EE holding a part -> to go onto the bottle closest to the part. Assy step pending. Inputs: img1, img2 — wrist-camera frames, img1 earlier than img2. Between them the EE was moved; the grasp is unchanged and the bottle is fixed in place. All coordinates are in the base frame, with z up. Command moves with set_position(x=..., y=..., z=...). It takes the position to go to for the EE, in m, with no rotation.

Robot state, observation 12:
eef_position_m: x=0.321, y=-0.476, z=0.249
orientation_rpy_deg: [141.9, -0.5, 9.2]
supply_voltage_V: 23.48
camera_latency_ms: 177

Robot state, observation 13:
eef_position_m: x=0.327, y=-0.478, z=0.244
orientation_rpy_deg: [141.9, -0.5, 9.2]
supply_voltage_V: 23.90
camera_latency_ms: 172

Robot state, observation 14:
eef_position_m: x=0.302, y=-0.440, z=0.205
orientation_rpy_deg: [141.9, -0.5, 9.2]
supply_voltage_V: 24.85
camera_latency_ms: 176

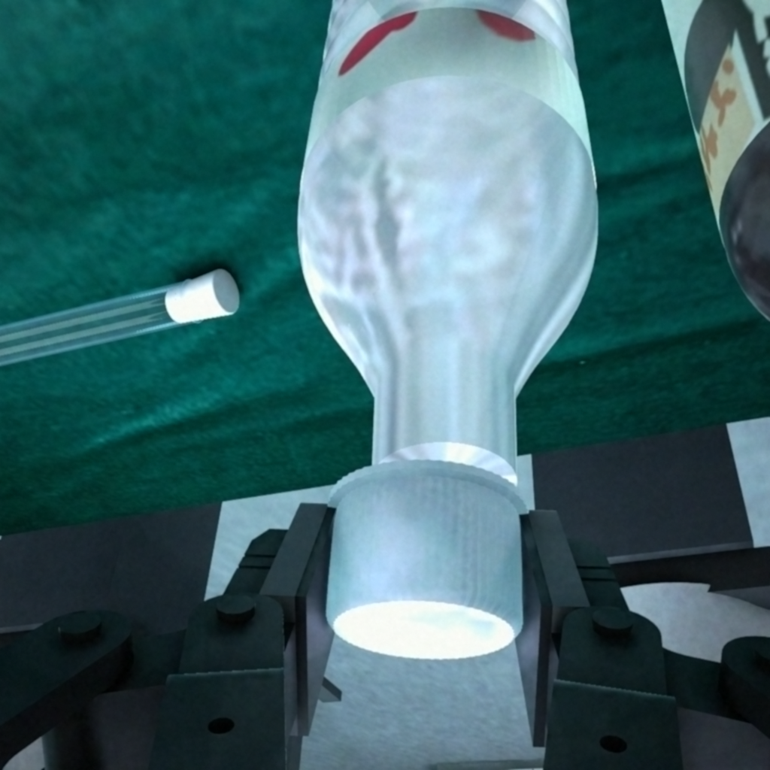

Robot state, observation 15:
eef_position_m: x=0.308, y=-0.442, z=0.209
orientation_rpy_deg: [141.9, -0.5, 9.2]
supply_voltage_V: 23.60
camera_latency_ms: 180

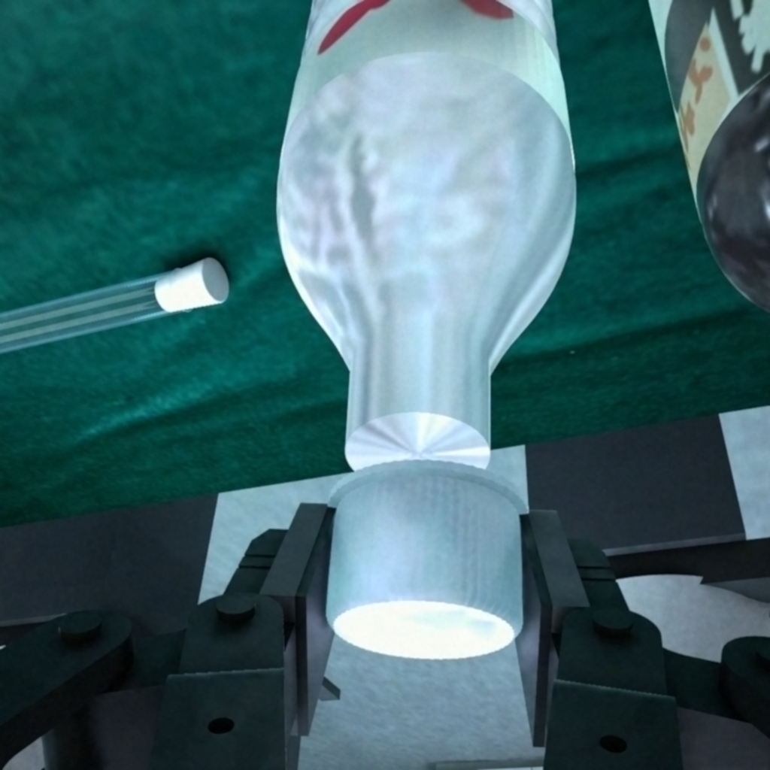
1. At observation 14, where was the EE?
x=0.302, y=-0.440, z=0.205

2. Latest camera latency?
180 ms
